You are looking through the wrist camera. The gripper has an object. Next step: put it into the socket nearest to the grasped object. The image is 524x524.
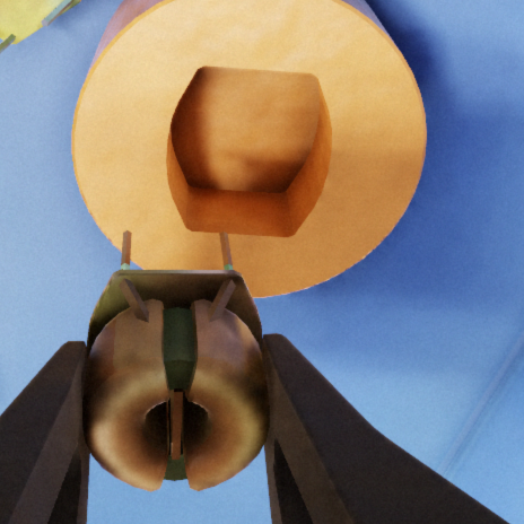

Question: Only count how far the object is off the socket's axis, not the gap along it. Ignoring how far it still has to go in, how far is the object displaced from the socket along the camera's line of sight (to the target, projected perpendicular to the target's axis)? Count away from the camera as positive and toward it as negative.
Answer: +17 mm
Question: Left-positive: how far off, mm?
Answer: 14 mm
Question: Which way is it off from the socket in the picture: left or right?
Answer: Left
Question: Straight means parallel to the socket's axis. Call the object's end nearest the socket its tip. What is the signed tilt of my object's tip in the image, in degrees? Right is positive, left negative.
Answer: -3.3°
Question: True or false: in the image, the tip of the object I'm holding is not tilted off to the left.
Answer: False
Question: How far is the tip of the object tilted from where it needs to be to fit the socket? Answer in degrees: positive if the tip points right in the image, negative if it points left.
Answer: -3.3°
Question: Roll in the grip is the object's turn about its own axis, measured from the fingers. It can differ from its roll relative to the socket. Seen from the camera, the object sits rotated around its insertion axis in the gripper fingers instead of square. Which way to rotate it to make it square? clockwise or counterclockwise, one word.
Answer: counterclockwise
